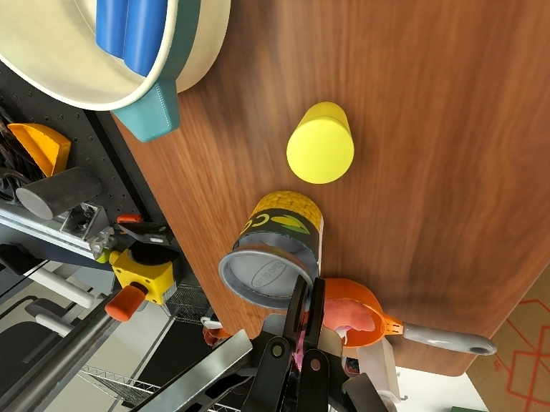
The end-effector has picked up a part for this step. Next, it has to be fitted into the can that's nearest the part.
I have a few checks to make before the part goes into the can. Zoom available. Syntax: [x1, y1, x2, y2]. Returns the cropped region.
[180, 140, 370, 330]
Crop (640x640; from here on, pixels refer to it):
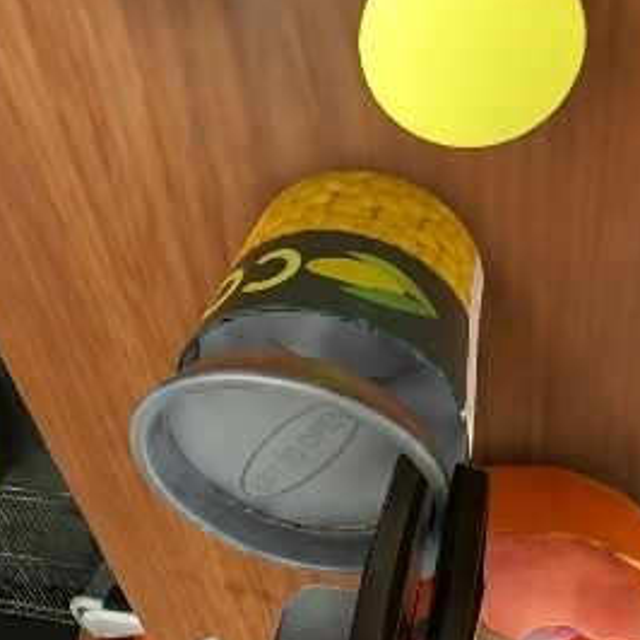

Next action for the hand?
Swing the part's rear end 6° closer to the camera, pivoting on its leading end. Move the part 0.25 cm right and 0.11 cm closer to the camera. Then slide it straight in.
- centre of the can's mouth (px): x=316, y=424
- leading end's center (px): x=297, y=446
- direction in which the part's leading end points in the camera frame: [0.23, -0.62, 0.75]
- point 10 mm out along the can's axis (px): x=304, y=463
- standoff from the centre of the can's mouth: 0.59 cm
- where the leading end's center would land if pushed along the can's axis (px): x=304, y=424
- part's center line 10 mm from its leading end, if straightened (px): x=284, y=487
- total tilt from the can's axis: 6°
